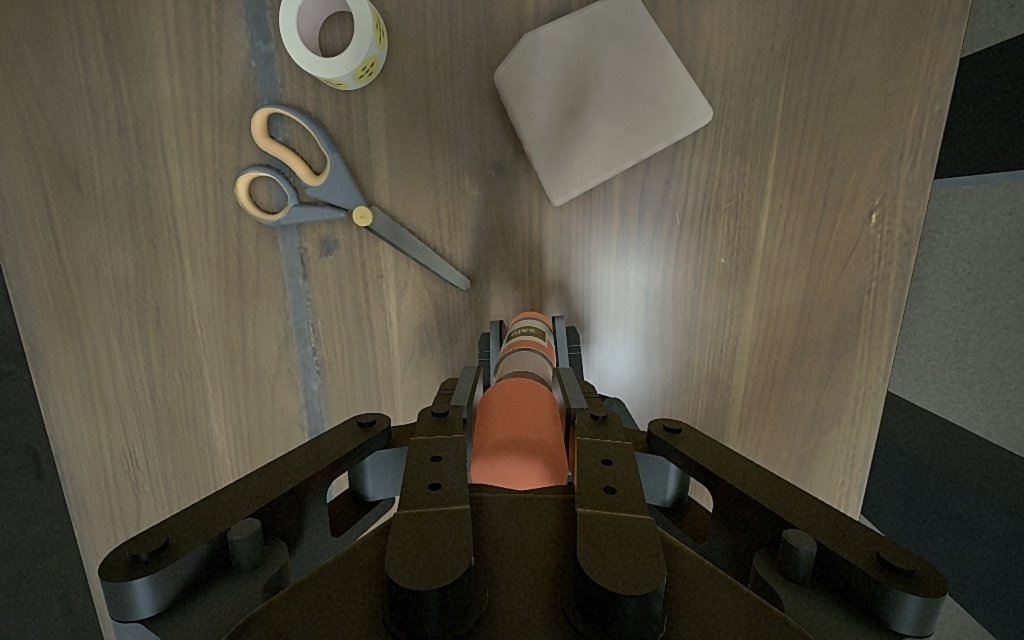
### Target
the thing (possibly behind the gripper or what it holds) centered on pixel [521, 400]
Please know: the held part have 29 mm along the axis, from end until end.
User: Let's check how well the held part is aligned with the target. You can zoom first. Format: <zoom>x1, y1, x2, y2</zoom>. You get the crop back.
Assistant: <zoom>410, 320, 600, 510</zoom>
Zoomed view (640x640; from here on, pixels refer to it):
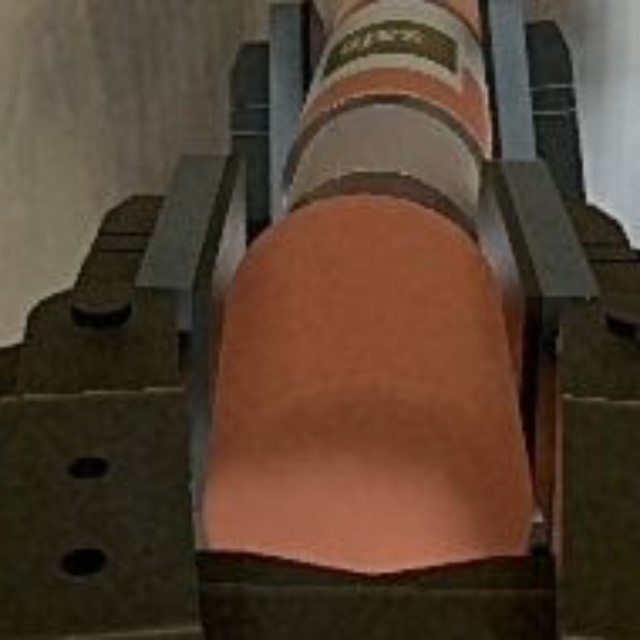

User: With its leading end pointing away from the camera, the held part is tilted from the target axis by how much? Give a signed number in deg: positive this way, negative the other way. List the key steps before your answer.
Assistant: If it were straight, the held part would be seen about 26° from end-on
It's seen about 34° from end-on
Its tail end leans 34 - 26 = 8° further from the camera, so its leading end points nearer to the camera
Answer: -8

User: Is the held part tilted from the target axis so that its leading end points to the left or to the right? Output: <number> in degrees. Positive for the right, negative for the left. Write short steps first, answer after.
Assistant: Leading end at [363, 314]
20 mm back along its center line: [366, 449]
If it were straight, that would be at [348, 419]
The difference has a component of 22.2 px to the right
At about 11.8 px/mm, that's 22.2 / 11.8 = 1.9 mm
Its tail end leans asin(1.9 / 20) = 5° that way, so its leading end points to the left
Answer: -5

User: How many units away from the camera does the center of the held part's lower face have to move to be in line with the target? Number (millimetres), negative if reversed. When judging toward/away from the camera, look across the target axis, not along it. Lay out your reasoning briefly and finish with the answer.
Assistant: Leading end at [363, 314], target at [376, 271]
Gap along the axis ≈ 17.2 mm
Pushed straight on, it lands at [373, 245]
Its miss has a component of 25.7 px nearer to the camera
Scale that way ≈ 8.44 px/mm
Offset = 25.7 / 8.44 = 3.0 mm
Answer: 3.0

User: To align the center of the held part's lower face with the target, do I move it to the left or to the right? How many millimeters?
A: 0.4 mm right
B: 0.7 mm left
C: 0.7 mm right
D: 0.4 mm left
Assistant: C
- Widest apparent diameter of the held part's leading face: 275 px
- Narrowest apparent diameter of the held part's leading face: 231 px
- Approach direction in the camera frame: [0.08, -0.23, 0.97]
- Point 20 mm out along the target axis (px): [365, 357]
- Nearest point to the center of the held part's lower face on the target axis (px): [366, 343]
